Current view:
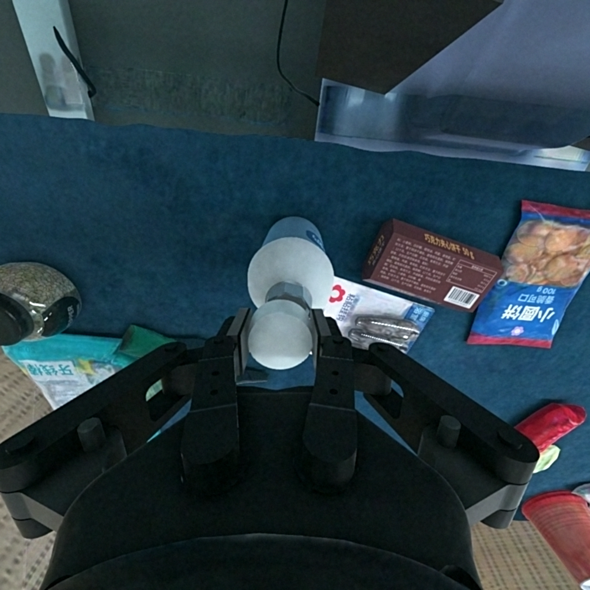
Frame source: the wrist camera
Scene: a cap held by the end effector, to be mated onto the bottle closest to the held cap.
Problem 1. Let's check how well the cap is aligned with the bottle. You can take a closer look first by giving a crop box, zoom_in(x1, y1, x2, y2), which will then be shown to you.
zoom_in(210, 260, 330, 380)
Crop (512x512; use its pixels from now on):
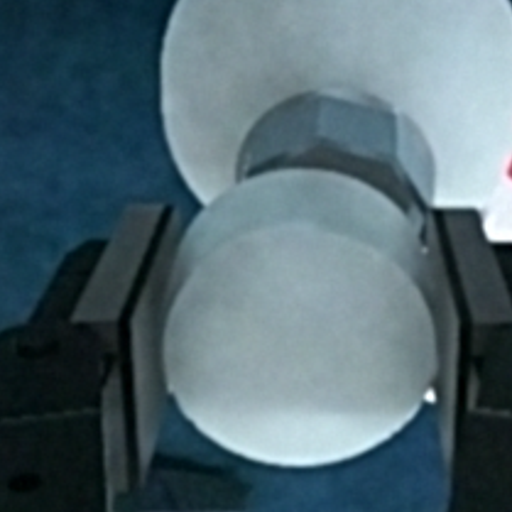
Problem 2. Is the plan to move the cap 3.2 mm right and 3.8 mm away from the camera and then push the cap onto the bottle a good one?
No. That move goes the wrong way. Swing the cap's tail end 3° left and 7° away from the camera, pivoting on its leading end. Shift the cap 3.2 mm right and 3.8 mm toward the camera. Then slide it straight on.
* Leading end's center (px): (301, 287)
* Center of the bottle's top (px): (330, 228)
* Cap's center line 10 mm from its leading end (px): (301, 323)
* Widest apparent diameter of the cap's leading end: 257 px
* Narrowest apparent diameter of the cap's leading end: 227 px
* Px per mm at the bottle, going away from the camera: 5.8
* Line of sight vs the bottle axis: 32°
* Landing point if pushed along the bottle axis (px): (306, 247)
